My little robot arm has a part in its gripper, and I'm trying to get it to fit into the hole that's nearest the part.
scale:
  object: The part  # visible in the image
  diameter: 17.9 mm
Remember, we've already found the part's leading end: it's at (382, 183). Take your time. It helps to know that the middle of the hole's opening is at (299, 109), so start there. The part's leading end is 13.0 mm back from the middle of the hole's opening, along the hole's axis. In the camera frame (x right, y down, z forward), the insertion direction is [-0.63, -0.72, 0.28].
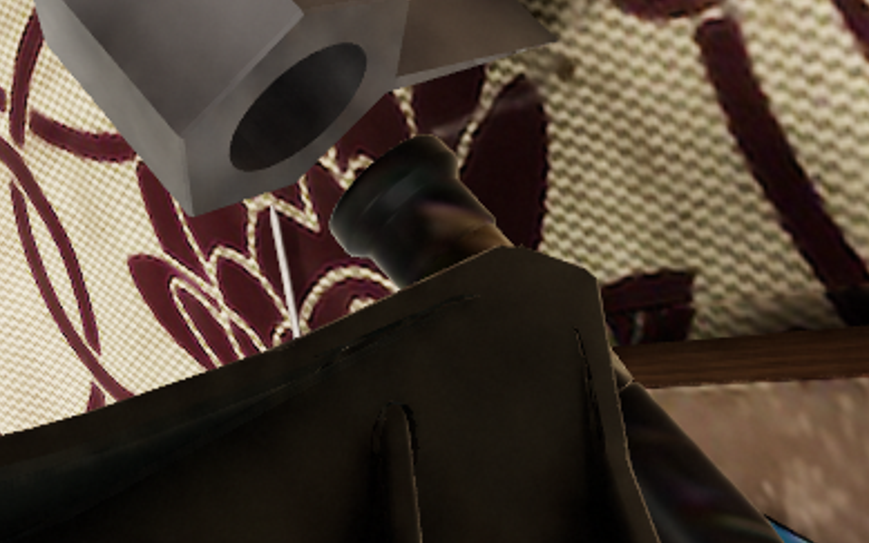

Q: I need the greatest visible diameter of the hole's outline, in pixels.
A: 174 px
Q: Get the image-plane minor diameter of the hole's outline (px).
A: 71 px
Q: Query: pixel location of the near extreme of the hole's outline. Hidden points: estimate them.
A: (273, 81)
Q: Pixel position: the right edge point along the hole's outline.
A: (364, 50)
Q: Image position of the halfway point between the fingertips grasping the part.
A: (451, 289)
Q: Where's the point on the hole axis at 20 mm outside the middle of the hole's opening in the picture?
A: (403, 224)
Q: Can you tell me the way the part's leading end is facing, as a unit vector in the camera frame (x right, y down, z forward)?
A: [-0.64, -0.72, 0.28]
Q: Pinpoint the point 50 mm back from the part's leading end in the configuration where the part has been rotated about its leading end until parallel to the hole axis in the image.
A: (667, 497)
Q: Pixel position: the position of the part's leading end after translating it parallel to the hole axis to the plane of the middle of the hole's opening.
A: (317, 111)
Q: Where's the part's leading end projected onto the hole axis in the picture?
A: (366, 183)
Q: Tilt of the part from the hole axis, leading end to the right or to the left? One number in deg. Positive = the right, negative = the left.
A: 0
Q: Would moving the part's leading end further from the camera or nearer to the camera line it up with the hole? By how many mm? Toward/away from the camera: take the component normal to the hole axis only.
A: nearer, 4.2 mm
